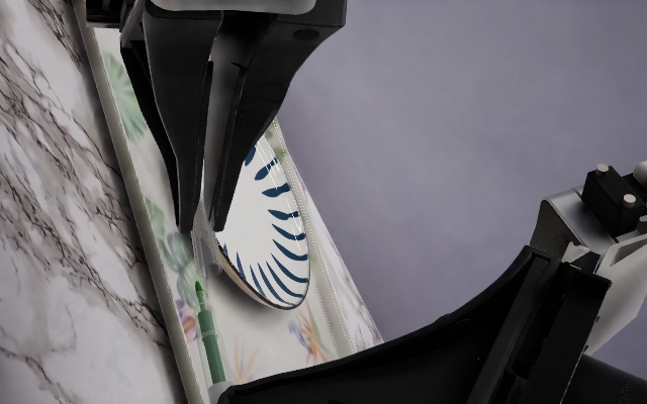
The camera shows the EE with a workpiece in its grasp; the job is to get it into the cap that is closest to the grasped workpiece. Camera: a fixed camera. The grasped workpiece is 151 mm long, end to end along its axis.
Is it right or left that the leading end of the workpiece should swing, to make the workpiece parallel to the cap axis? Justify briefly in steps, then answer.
Leading end at (196, 280)
30 mm back along its center line: (211, 345)
If it were straight, that would be at (207, 347)
The difference has a component of 4.4 px right
At about 2.76 px/mm, that's 4.4 / 2.76 = 1.6 mm
Its back end leans asin(1.6 / 30) = 3° that way, so its leading end points left
Answer: right
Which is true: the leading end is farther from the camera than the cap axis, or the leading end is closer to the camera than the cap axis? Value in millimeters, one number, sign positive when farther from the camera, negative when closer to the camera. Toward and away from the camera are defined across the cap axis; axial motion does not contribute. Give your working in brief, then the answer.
Leading end at (196, 280), cap at (209, 270)
Gap along the axis ≈ 3.6 mm
Pushed straight in, it lands at (195, 273)
Its miss has a component of 0.5 px farther from the camera
Scale that way ≈ 1.45 px/mm
Offset = 0.5 / 1.45 = 0.3 mm
Answer: 0.3
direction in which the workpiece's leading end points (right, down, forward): [-0.29, -0.72, 0.63]
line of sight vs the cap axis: 55°
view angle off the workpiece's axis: 54°
